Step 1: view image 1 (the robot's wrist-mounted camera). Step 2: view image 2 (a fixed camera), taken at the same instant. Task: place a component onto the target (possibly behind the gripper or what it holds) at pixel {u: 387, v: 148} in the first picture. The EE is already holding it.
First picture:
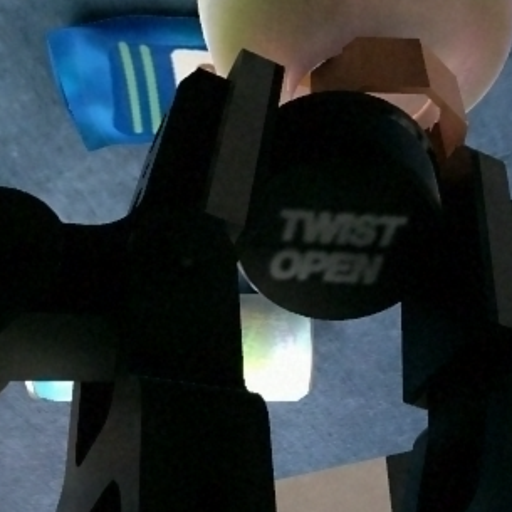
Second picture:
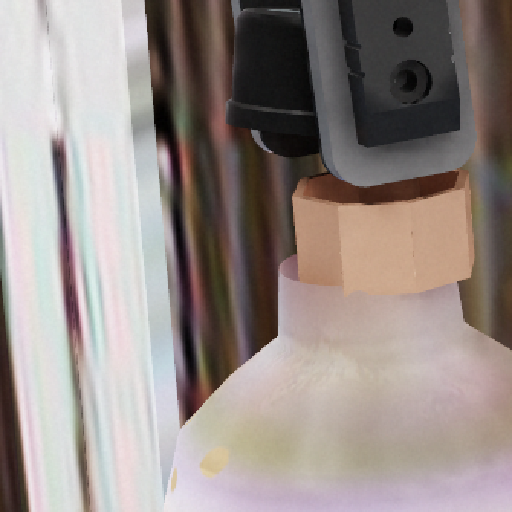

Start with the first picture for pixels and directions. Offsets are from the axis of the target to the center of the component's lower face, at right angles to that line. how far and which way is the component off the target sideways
9 mm left

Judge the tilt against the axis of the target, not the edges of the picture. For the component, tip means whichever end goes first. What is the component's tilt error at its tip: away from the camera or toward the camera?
The tip is off by 10.7° away from the camera.

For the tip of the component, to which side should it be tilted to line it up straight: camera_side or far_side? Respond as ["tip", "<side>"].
["tip", "camera_side"]

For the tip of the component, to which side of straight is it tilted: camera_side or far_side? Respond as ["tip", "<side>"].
["tip", "far_side"]
